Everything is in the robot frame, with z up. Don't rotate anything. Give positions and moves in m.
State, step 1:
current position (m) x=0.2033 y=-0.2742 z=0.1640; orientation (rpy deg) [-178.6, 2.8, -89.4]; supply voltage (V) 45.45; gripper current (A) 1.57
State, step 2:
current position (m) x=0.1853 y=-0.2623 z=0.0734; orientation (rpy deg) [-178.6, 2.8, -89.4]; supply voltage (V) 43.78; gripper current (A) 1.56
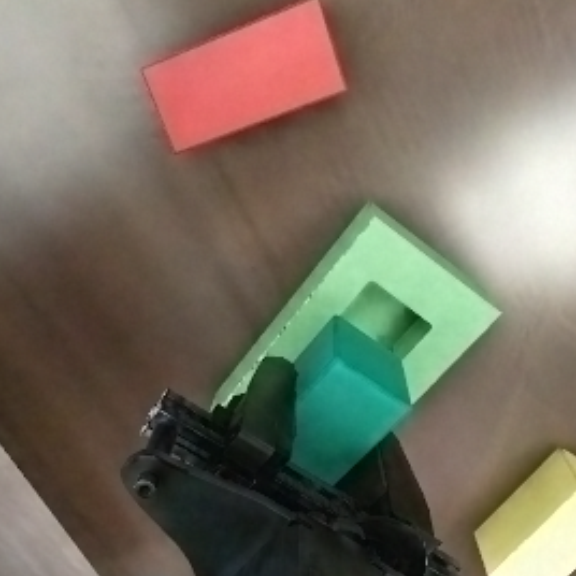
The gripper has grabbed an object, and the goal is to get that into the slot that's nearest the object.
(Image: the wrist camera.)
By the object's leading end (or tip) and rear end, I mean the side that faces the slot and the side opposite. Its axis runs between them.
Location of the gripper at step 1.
x=0.2033 y=-0.2742 z=0.1640
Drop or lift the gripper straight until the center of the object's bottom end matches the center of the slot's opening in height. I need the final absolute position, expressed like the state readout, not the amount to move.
x=0.1853 y=-0.2623 z=0.0507
